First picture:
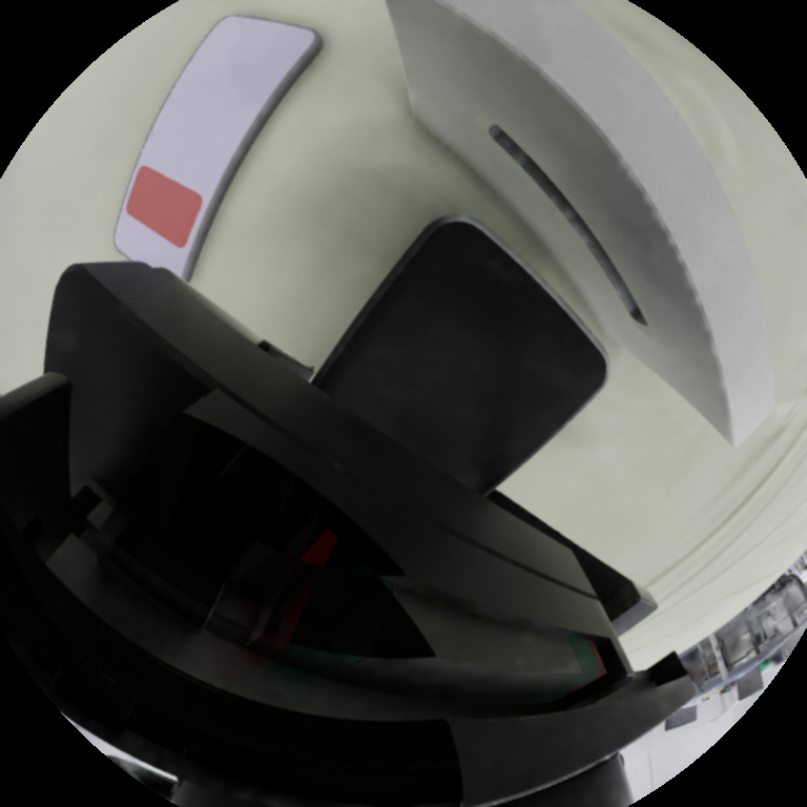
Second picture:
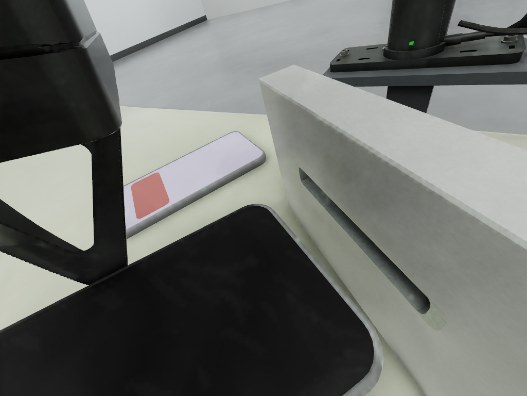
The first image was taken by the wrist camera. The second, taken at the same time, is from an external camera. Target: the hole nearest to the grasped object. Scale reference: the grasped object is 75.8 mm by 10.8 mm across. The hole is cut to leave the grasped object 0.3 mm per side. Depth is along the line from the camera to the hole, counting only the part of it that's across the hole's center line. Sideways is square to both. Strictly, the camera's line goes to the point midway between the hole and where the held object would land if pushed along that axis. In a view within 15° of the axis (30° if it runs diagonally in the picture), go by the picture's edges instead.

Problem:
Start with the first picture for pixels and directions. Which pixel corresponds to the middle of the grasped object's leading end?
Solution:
(549, 286)
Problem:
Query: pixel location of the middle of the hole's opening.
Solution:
(580, 227)
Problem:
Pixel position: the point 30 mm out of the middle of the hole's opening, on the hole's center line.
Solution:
(508, 289)
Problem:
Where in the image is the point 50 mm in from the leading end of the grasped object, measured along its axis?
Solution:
(441, 403)
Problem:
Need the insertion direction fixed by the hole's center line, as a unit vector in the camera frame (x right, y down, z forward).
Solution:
[0.69, -0.59, -0.42]
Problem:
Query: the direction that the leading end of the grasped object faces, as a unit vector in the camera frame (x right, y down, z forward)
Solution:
[0.61, -0.69, -0.40]
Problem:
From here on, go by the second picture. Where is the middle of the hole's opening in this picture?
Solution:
(344, 222)
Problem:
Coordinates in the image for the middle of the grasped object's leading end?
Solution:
(312, 258)
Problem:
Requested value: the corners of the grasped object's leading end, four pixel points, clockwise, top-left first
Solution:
(268, 201), (386, 335), (379, 346), (272, 216)
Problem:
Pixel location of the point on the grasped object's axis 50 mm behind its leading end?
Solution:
(185, 336)
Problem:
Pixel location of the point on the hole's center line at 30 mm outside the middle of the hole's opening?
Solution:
(279, 255)
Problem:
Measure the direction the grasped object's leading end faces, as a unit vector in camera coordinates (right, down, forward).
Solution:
[0.87, -0.44, 0.24]
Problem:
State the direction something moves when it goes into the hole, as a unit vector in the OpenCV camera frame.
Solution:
[0.90, -0.42, 0.12]
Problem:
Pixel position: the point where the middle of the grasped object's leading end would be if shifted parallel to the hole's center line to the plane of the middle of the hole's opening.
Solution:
(356, 235)
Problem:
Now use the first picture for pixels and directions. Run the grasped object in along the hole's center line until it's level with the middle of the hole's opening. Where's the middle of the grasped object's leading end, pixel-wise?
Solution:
(594, 247)
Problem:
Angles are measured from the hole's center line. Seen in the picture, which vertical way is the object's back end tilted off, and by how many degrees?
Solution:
Down, 7°
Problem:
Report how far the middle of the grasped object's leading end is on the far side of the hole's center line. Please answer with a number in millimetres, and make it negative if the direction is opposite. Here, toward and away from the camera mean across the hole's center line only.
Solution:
2.1
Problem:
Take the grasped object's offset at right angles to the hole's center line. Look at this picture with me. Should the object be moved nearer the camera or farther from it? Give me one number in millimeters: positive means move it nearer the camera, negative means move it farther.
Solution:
+2.1 mm
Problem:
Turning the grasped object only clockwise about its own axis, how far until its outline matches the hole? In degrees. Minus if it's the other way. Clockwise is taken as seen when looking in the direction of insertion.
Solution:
0
